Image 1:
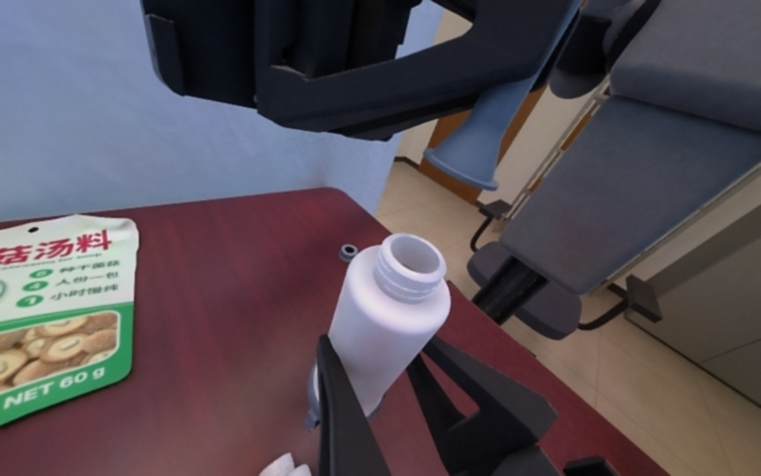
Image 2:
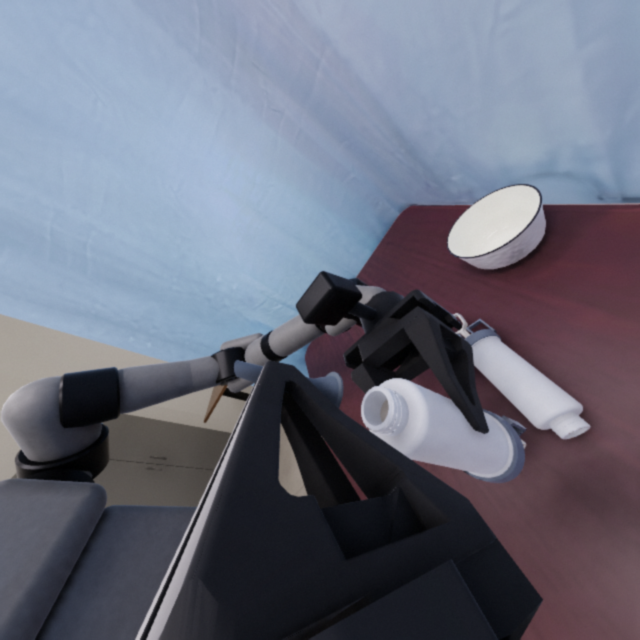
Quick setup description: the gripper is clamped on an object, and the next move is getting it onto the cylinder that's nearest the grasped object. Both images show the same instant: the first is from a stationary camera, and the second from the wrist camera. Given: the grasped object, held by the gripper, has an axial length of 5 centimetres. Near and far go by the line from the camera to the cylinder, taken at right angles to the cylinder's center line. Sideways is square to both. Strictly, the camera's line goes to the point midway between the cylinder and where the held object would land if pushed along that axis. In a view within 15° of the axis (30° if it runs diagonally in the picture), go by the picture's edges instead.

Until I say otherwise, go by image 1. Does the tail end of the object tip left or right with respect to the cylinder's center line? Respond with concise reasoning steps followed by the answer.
Leading end at (459, 169)
20 mm back along its center line: (506, 89)
If it were straight, that would be at (502, 87)
The difference has a component of 4.8 px right
At about 4.47 px/mm, that's 4.8 / 4.47 = 1.1 mm
Its tail end leans asin(1.1 / 20) = 3° that way, so its leading end points left
=> right

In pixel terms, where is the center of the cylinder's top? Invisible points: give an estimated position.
(415, 253)

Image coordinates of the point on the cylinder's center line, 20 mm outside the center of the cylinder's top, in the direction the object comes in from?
(439, 206)

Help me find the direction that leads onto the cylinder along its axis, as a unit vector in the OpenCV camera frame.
[-0.29, 0.76, 0.58]

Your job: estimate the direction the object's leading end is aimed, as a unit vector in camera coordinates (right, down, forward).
[-0.35, 0.76, 0.55]

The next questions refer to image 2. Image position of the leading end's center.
(330, 394)

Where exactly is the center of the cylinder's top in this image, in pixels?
(375, 407)

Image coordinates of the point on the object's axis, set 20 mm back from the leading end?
(295, 384)

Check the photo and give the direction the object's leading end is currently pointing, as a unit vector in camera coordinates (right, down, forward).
[0.86, 0.36, 0.37]

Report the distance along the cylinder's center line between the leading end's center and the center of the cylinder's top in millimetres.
32.1 mm

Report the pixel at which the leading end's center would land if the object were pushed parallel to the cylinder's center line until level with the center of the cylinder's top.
(374, 408)

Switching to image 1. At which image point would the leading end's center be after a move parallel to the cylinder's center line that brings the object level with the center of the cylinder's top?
(415, 252)
